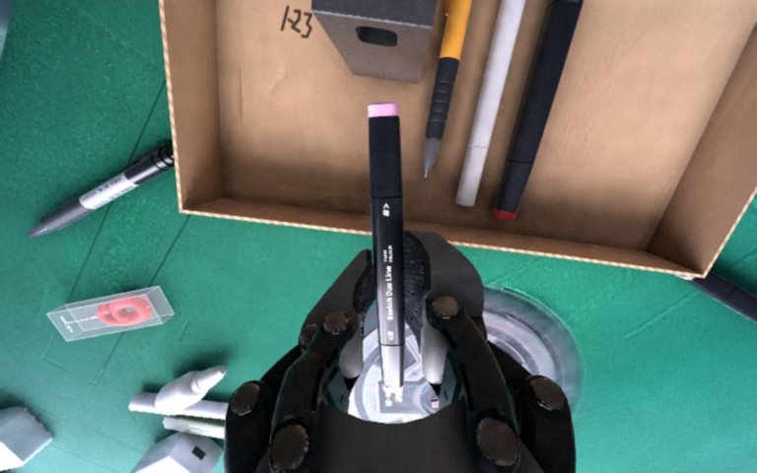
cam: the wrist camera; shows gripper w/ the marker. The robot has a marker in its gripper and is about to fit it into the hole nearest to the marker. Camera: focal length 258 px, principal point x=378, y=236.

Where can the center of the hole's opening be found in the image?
x=377, y=37
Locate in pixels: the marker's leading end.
x=383, y=104
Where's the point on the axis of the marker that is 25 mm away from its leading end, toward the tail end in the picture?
x=385, y=167
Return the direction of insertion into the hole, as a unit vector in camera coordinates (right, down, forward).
[0.15, -0.93, -0.32]
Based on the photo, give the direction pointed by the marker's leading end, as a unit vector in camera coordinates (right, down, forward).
[-0.05, -0.94, -0.34]
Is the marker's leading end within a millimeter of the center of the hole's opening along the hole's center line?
no
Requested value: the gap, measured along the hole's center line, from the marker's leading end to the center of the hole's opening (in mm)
22.2
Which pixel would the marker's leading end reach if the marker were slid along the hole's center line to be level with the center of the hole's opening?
x=392, y=39
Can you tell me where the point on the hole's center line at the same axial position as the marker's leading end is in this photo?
x=369, y=101
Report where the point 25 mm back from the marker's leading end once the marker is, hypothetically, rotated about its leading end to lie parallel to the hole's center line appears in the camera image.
x=374, y=166
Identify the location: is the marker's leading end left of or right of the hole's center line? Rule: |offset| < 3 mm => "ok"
right
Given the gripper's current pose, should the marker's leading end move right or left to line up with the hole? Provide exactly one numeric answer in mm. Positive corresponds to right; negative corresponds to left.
-6.0
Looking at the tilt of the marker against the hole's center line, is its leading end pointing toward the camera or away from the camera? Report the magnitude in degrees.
1° toward
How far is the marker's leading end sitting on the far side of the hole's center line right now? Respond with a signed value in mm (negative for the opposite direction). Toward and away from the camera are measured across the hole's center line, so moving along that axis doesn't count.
-0.2
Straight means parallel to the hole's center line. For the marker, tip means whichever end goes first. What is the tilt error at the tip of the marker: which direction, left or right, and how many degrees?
Left, 11°
